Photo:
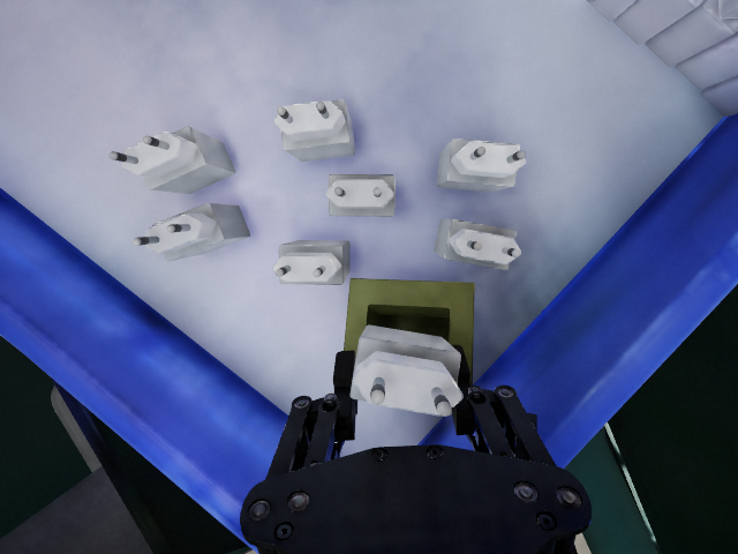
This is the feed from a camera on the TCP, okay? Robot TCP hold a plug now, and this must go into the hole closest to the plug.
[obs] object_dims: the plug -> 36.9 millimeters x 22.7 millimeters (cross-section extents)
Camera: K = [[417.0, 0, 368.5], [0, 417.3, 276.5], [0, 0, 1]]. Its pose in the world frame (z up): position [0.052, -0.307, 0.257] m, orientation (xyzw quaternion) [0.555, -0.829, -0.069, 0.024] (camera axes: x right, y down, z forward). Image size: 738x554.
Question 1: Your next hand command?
Swing the plug's back end 8 degrees left and 12 degrees up in the image, pivoting on its leading end. Twist it 6 degrees counterclockwise, as seen from its back end. Move the plug 1.8 mm right and 11.0 mm up in the image. Then push it straight in.
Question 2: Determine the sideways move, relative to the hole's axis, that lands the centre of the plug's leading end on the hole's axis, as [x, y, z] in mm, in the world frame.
[8.9, -5.5, -3.9]
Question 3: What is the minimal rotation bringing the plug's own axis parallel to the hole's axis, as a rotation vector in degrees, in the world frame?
[-3, 14, 1]
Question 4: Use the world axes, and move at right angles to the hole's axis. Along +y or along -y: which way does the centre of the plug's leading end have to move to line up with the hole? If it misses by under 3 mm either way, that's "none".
-y
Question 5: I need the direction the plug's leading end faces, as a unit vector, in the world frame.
[-0.16, 0.05, -0.99]
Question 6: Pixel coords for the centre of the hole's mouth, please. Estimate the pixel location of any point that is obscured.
(406, 333)
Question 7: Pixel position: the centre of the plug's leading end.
(401, 354)
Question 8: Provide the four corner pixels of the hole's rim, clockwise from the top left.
(367, 303), (450, 307), (448, 364), (363, 358)
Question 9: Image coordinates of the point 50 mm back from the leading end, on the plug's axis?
(405, 376)
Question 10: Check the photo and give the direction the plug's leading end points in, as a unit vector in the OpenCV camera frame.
[0.05, 0.03, 1.00]
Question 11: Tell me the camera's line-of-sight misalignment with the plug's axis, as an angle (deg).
9 degrees
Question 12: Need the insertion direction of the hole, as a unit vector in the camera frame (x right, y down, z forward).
[0.19, 0.24, 0.95]
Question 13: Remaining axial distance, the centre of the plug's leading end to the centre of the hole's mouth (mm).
Can't tell exactly from nearly end-on: about 0 to 14 mm. A look from the side would settle it.
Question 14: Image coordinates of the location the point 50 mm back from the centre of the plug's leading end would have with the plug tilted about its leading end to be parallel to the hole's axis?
(385, 345)
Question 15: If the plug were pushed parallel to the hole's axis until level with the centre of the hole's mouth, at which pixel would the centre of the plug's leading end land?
(403, 355)
